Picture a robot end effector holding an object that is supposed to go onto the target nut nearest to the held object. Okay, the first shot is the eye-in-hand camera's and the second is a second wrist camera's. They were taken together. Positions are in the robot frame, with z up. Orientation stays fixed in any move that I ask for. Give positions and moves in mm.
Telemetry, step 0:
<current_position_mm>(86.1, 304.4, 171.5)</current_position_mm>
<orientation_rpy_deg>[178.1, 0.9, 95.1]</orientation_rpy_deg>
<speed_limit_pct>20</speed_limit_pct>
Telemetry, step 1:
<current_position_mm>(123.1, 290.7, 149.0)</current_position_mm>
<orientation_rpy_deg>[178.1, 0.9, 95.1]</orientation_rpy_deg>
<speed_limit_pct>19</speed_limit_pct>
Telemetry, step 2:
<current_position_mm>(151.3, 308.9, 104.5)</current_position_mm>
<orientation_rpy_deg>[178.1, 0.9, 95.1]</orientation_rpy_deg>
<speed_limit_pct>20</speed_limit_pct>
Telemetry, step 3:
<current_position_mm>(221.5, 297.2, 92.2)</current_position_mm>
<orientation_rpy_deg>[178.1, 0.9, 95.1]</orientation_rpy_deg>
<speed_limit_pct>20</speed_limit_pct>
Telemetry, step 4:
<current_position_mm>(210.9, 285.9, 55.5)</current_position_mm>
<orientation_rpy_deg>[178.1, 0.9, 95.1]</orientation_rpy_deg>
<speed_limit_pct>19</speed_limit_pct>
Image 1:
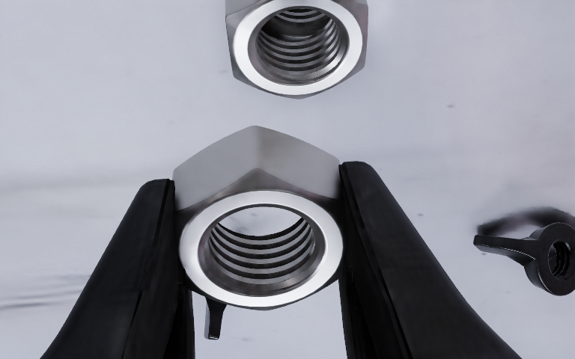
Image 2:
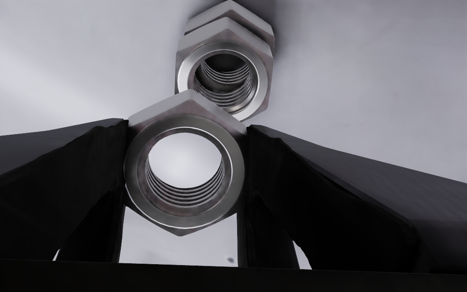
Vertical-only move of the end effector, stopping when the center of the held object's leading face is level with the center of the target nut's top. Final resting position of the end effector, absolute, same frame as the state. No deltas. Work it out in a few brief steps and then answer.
Now at (210.9, 285.9, 55.5)
Move by (0.0, 0.0, -27.6)
x: 210.9 + 0.0 = 210.9
y: 285.9 + 0.0 = 285.9
z: 55.5 - 27.6 = 27.9
Final answer: (210.9, 285.9, 27.9)
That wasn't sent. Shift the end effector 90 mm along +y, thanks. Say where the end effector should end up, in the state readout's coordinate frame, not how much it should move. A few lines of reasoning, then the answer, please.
Now at (210.9, 285.9, 55.5)
Move by (0.0, 90.0, 0.0)
x: 210.9 + 0.0 = 210.9
y: 285.9 + 90.0 = 375.9
z: 55.5 + 0.0 = 55.5
Final answer: (210.9, 375.9, 55.5)
